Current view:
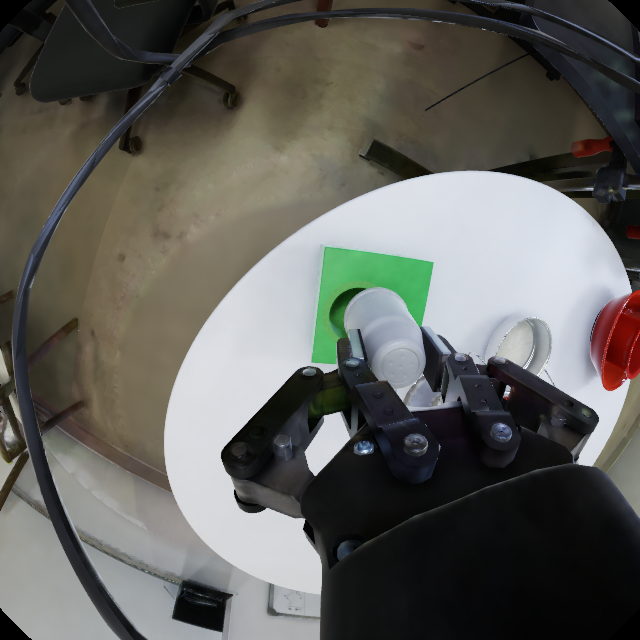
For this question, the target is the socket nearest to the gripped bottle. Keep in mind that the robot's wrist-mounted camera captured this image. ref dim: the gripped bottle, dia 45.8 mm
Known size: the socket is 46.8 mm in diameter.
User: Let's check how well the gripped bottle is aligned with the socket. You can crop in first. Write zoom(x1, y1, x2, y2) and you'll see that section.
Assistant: zoom(300, 240, 450, 390)
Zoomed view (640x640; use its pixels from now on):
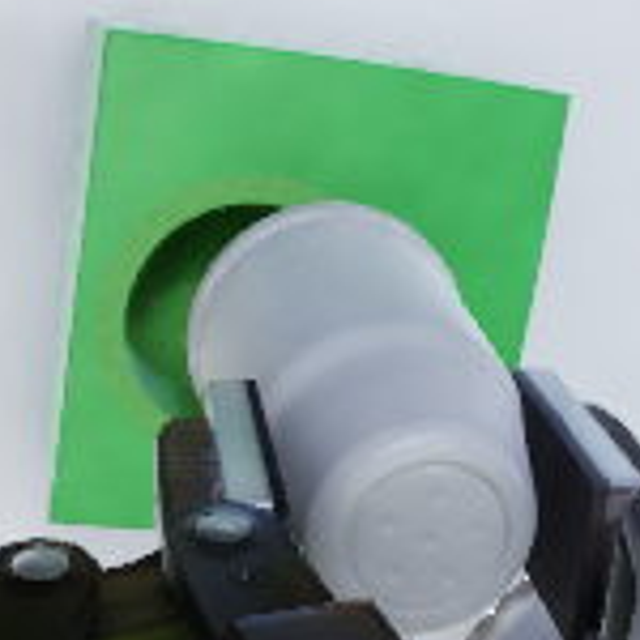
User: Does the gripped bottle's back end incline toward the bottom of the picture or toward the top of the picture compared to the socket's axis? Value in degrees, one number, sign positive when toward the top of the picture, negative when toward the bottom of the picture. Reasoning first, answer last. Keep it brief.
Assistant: Leading end at x=324, y=336
50 mm back along its center line: x=388, y=461
If it were straight, that would be at x=420, y=451
The difference has a component of 9.8 px toward the bottom of the picture
At about 7.22 px/mm, that's 9.8 / 7.22 = 1.4 mm
Its back end leans asin(1.4 / 50) = 2° that way, so its leading end points toward the top of the picture
Answer: -2
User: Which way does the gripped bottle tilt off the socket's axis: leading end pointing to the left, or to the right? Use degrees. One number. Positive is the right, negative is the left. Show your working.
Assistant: Leading end at x=324, y=336
50 mm back along its center line: x=388, y=461
If it were straight, that would be at x=420, y=451
The difference has a component of 30.7 px to the left
At about 7.33 px/mm, that's 30.7 / 7.33 = 4.2 mm
Its back end leans asin(4.2 / 50) = 5° that way, so its leading end points to the right
Answer: 5
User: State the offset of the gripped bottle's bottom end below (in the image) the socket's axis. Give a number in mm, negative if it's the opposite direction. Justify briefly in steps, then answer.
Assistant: Leading end at x=324, y=336, socket at x=246, y=323
Gap along the axis ≈ 33.3 mm
Pushed straight in, it lands at x=280, y=283
Its miss has a component of 39.4 px toward the top of the picture
Scale that way ≈ 5.08 px/mm
Offset = 39.4 / 5.08 = 7.8 mm
Answer: -7.8
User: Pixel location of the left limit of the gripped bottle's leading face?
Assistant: x=186, y=335
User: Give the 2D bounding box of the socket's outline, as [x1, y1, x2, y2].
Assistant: [124, 203, 364, 437]
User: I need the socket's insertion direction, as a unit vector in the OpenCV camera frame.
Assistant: [-0.07, -0.30, 0.95]
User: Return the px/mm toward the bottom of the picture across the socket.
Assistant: 5.0
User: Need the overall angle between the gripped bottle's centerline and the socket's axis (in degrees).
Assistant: 5 degrees
